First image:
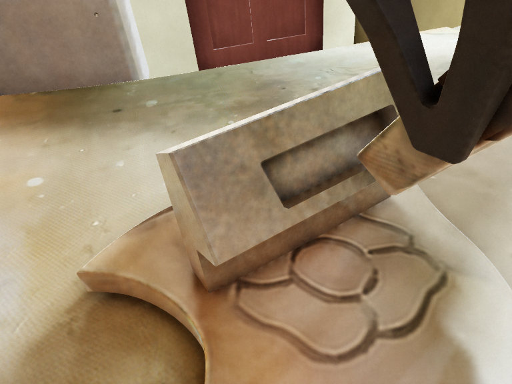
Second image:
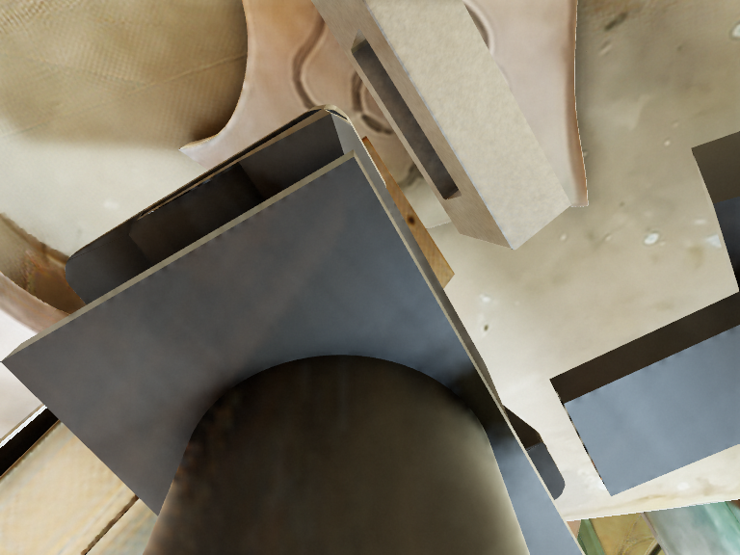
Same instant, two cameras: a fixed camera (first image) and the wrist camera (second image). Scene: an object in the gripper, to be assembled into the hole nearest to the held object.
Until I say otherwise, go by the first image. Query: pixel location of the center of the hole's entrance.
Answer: (342, 153)

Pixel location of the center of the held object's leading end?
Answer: (435, 146)

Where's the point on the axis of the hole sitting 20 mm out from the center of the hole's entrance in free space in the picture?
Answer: (379, 153)

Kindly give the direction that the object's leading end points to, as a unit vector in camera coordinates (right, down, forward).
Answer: [-0.23, 0.32, 0.92]

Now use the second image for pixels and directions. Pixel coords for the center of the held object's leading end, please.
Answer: (400, 215)

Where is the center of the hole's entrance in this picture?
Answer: (406, 123)

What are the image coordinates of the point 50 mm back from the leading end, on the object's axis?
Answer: (318, 304)

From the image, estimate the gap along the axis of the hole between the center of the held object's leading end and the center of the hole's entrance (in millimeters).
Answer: 18.5 mm

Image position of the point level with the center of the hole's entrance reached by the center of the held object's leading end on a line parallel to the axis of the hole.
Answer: (438, 186)

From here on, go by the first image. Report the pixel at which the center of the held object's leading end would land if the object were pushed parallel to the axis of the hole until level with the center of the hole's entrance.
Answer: (398, 147)

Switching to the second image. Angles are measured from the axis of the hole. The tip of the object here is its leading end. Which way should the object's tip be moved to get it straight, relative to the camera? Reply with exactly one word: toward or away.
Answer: toward

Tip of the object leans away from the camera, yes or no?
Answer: Yes

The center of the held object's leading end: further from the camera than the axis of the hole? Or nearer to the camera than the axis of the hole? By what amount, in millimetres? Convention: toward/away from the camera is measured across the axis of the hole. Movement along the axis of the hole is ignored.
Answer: further, 13.5 mm

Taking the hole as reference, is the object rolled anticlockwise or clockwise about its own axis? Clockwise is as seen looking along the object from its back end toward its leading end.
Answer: clockwise

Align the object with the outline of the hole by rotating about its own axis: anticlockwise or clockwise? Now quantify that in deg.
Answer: anticlockwise, 2.1 deg

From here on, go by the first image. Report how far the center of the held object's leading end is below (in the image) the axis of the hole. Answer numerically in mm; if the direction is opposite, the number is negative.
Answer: -2.2

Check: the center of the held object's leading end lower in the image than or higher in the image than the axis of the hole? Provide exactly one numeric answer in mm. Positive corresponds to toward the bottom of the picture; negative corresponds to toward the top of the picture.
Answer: -2.2
